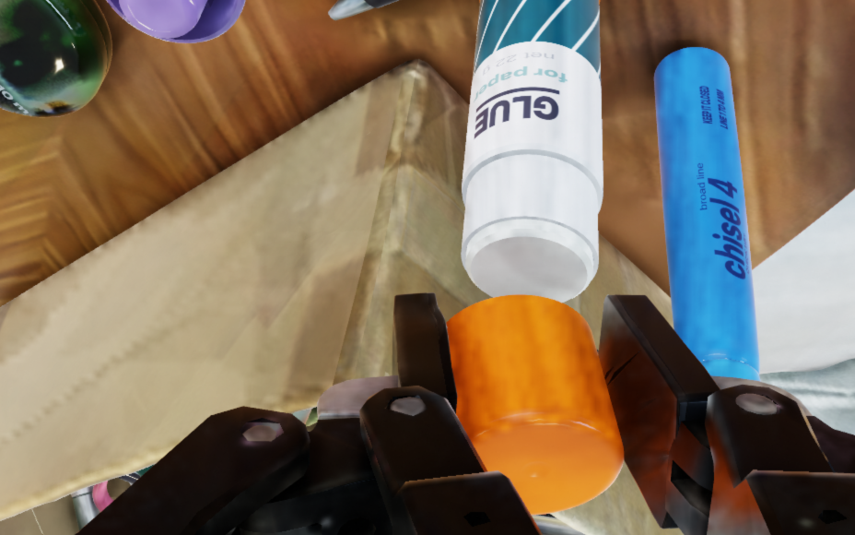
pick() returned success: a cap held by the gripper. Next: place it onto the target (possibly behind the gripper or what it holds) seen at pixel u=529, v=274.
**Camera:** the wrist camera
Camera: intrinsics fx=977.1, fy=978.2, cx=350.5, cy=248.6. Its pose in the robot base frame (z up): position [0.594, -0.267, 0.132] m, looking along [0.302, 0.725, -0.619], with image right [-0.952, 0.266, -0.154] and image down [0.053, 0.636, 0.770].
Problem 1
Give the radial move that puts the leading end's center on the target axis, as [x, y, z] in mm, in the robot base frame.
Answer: [-2.5, -1.7, 0.0]
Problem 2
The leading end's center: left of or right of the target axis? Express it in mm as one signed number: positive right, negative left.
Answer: -2
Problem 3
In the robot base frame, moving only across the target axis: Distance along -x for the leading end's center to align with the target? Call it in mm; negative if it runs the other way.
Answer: 3
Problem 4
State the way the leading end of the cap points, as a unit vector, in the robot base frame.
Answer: [0.19, 0.11, -0.98]
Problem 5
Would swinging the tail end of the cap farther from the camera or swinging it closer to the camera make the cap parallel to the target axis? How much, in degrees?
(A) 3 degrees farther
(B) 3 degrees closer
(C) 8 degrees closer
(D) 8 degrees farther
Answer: D
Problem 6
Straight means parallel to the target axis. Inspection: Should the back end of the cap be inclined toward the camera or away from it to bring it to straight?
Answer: The back end should be inclined 8° away from the camera.
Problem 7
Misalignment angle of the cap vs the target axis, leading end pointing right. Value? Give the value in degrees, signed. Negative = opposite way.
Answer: -10
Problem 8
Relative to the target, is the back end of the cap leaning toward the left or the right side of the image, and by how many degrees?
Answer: Toward the right side, 10 degrees
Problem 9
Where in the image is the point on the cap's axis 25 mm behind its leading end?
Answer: [532, 469]
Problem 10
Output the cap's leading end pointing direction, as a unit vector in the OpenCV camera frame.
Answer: [0.00, -0.67, 0.74]
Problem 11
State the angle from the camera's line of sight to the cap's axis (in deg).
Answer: 49 degrees
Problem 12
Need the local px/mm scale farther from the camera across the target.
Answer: 3.4
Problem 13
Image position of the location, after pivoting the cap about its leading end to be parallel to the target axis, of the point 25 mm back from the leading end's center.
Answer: [504, 480]
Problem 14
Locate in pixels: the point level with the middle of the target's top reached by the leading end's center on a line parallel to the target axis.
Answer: [516, 280]
